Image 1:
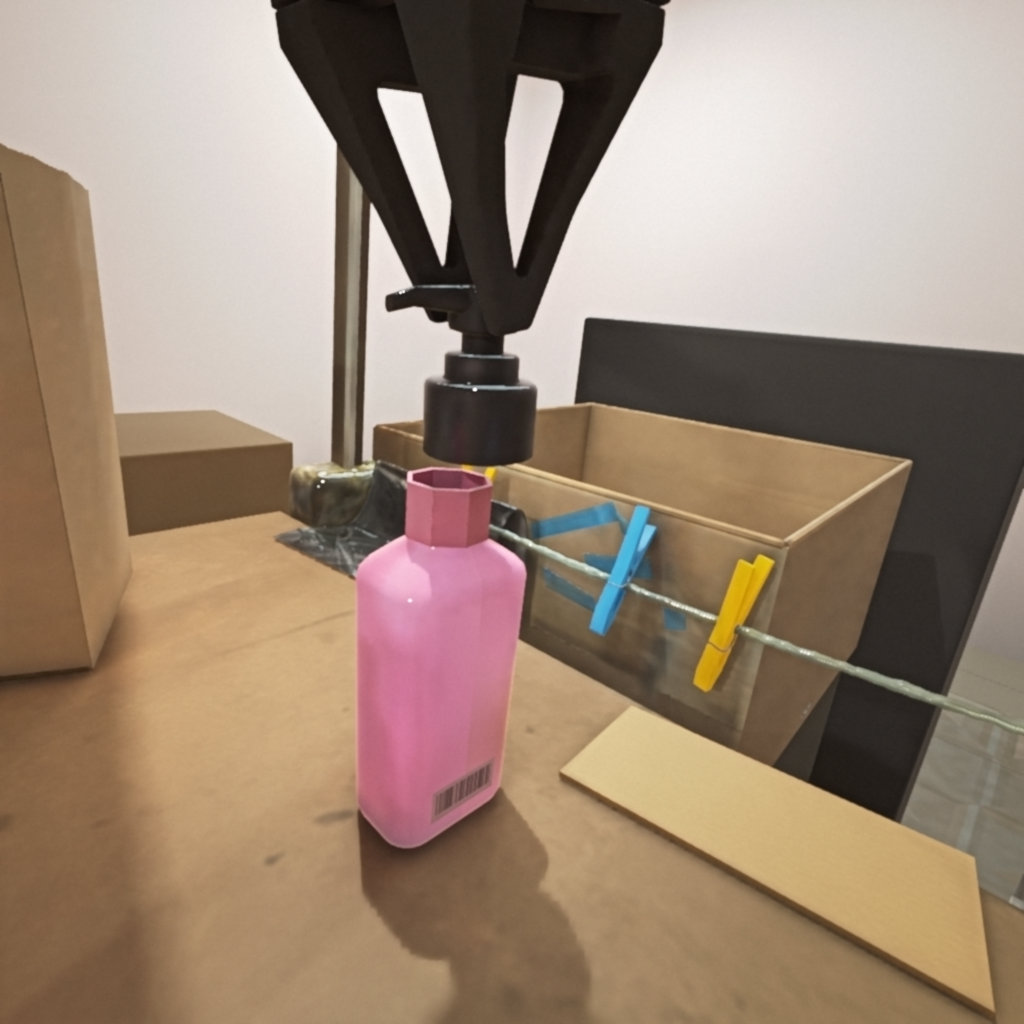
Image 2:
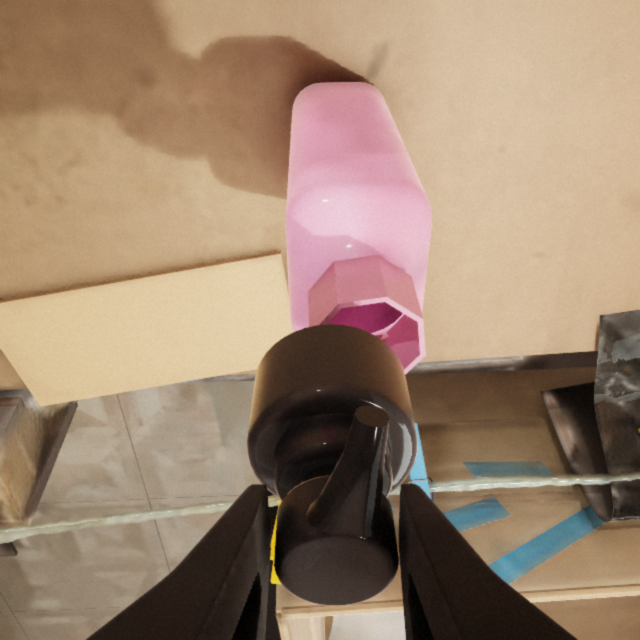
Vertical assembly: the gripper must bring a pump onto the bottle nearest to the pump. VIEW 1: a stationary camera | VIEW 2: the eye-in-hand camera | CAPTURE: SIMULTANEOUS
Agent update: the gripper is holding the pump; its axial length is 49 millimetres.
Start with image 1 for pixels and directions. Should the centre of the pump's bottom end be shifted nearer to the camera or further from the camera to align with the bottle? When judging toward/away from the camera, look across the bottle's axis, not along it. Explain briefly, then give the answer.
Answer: Image 1: leading end at (478, 450), bottle at (449, 478)
Image 2: leading end at (330, 387), bottle at (368, 345)
Let g be the gap along the axis, d the offset away from image 1's camera, and s the offset to the right in image 1
s ≈ 8.7 mm
In image 1 it looks 9.8 mm out along the axis: 0.97 g + 0.26 d - 0.01 s = 9.8
In image 2 it looks -10.2 mm across the axis (right is positive): 0.64 d - 0.77 s = -10.2
Solving: g = 11.7 mm, d = -5.5 mm
So: Further
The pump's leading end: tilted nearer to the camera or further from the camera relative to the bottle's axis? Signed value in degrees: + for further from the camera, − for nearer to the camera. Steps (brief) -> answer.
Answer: If it were straight, the pump would be seen about 78° from end-on
It's seen about 74° from end-on
Its rear end leans 78 - 74 = 4° nearer to the camera, so its leading end points further from the camera
So: 4
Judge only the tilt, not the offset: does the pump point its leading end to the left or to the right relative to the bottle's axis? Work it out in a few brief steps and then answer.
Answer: Leading end at (478, 450)
30 mm back along its center line: (482, 354)
If it were straight, that would be at (485, 353)
The difference has a component of 3.6 px to the left
At about 3.3 px/mm, that's 3.6 / 3.3 = 1.1 mm
Its rear end leans asin(1.1 / 30) = 2° that way, so its leading end points to the right
So: Right
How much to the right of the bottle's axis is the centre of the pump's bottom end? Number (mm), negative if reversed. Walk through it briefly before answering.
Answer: Leading end at (478, 450), bottle at (449, 478)
Gap along the axis ≈ 11.7 mm
Pushed straight on, it lands at (475, 485)
Its miss has a component of 26.3 px to the right
Scale that way ≈ 3.04 px/mm
Offset = 26.3 / 3.04 = 8.7 mm
So: 8.7
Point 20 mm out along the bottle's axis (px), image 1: (453, 419)
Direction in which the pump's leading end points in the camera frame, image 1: [-0.06, 0.93, 0.37]
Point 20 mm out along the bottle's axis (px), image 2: (376, 402)
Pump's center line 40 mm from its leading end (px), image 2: (335, 527)
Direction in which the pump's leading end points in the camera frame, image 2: [-0.01, -0.54, 0.84]
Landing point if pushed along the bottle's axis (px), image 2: (328, 355)
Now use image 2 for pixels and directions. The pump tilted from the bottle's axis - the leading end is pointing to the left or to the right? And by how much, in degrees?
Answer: Right, 1°
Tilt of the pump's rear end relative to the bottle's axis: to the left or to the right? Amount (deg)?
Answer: Left, 1°
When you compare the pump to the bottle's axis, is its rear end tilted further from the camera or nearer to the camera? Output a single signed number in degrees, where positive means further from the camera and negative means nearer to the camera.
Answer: -4
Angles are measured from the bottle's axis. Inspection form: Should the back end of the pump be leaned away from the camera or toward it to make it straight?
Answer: The back end should be leaned 4° away from the camera.
